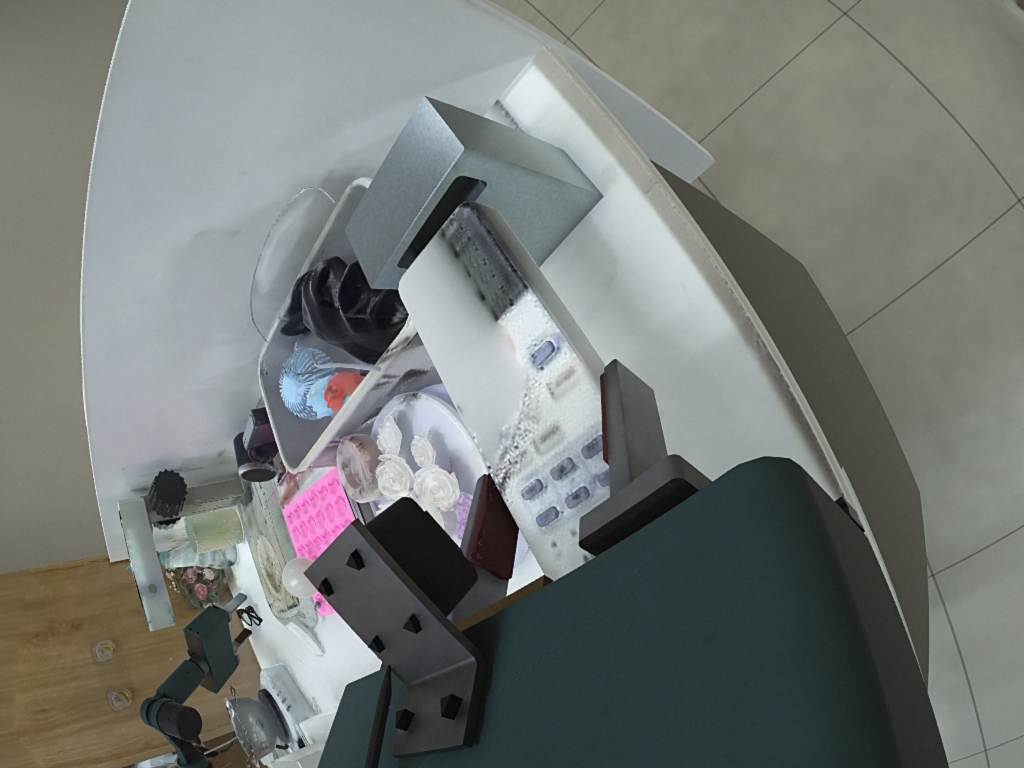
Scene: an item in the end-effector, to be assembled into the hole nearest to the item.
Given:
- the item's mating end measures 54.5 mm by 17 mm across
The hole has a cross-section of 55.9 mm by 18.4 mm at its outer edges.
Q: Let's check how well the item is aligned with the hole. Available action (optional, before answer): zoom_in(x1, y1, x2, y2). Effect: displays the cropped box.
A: zoom_in(290, 40, 830, 580)
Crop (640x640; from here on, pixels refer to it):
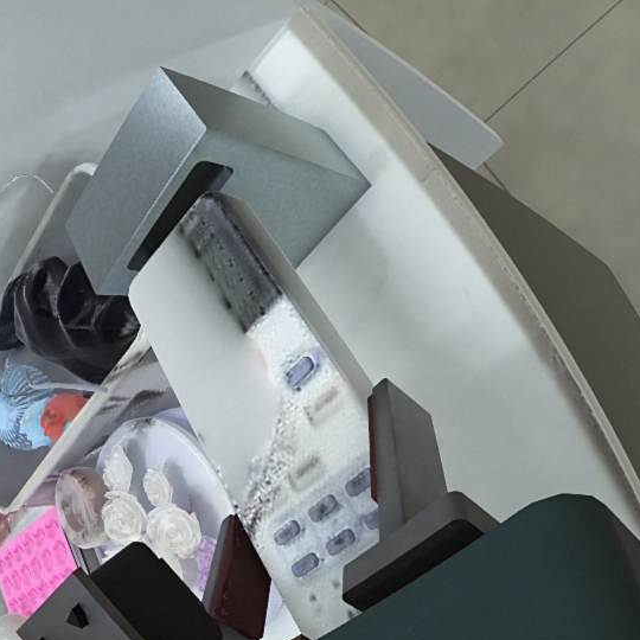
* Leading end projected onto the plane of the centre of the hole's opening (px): [161, 212]
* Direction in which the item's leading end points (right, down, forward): [-0.47, -0.81, 0.33]

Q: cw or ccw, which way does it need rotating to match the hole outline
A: ccw

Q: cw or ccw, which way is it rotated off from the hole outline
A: cw
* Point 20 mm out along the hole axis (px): [200, 257]
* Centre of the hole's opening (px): [178, 220]
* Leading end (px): [178, 241]

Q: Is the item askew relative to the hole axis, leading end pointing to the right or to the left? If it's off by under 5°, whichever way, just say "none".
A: none

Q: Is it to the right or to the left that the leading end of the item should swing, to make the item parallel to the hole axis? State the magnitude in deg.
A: 0°

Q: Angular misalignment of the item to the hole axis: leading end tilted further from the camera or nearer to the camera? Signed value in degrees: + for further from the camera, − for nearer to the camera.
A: 0
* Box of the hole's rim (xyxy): [124, 158, 236, 272]
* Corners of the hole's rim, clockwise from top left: [199, 158], [236, 168], [160, 272], [124, 269]
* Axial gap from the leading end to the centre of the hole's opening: 15.7 mm

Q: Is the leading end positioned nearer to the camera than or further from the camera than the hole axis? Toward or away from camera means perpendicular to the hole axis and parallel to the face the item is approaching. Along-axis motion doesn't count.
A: Nearer

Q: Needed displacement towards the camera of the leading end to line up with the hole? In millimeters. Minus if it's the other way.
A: -8.9
